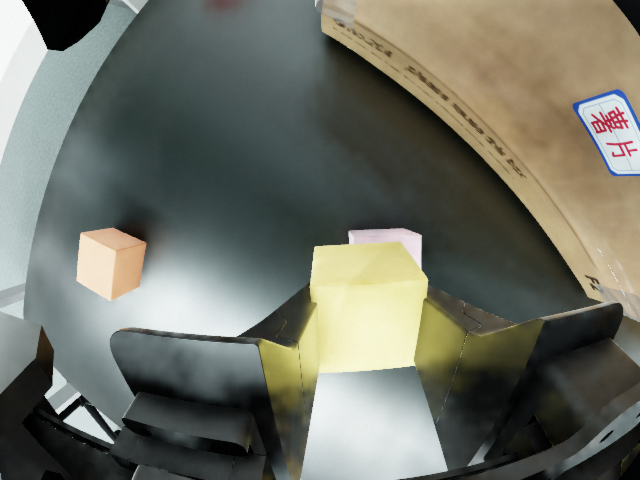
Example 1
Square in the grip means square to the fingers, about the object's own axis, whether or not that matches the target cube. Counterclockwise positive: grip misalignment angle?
+2°

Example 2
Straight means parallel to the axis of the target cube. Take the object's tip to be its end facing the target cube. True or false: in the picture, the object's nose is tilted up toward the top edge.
True

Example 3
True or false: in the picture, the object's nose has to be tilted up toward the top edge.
False

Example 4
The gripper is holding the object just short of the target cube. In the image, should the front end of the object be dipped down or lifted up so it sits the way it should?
down

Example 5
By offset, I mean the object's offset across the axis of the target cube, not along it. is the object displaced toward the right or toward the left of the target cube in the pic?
toward the left
